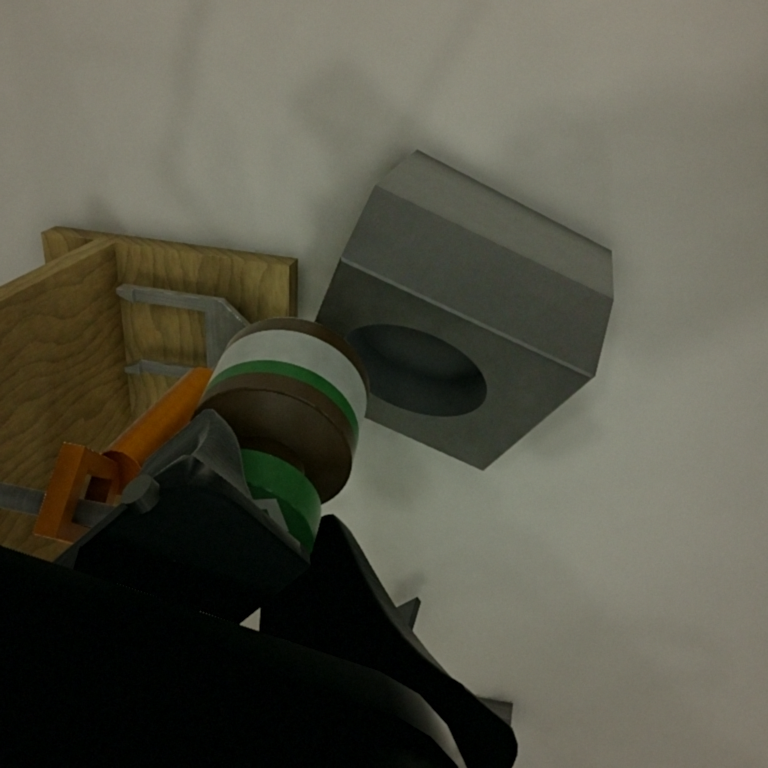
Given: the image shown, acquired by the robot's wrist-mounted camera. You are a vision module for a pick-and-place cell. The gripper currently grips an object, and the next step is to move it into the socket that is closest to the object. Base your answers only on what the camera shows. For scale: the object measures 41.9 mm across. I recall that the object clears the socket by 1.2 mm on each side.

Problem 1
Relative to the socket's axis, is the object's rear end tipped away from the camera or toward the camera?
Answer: toward
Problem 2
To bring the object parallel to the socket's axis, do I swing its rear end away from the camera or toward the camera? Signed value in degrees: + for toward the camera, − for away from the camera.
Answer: -23
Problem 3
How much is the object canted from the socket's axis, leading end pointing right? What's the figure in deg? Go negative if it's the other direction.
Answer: -5
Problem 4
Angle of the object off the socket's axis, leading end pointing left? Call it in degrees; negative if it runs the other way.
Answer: 5
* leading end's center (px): (296, 376)
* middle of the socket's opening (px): (412, 373)
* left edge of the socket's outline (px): (340, 343)
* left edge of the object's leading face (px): (226, 351)
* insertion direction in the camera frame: [0.32, -0.81, 0.49]
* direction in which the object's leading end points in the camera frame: [0.13, -0.61, 0.78]
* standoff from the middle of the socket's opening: 0.0141 m
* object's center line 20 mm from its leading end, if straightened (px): (268, 436)
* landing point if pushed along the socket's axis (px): (315, 337)
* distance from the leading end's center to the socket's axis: 0.0299 m
